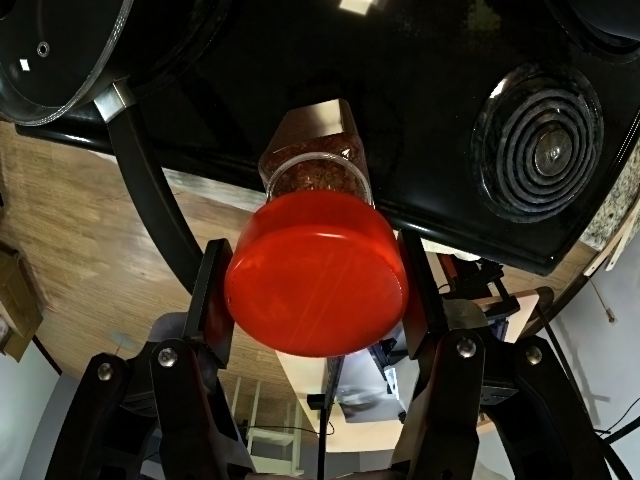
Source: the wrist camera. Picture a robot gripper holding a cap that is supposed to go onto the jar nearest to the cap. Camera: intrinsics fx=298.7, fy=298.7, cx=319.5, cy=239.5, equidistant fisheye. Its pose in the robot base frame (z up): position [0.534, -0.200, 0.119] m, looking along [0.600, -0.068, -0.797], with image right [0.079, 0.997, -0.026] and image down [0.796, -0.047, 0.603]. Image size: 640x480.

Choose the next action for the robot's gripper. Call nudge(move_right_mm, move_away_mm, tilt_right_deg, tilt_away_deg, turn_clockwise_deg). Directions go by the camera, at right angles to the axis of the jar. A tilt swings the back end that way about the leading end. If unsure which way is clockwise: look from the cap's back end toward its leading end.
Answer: nudge(-1.0, 8.3, 0, 2, 0)
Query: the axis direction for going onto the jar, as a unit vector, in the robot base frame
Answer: [0.00, 0.00, -1.00]
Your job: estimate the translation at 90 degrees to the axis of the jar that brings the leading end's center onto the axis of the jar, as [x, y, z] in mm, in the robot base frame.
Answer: [8.1, -2.1, 0.0]
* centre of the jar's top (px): (316,225)
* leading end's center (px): (316,262)
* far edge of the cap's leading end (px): (313,316)
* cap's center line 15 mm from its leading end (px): (315,293)
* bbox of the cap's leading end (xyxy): [237, 189, 398, 315]
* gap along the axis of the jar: 34.8 mm
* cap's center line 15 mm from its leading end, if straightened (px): (315,294)
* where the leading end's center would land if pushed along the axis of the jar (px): (319,210)
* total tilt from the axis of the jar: 2 degrees
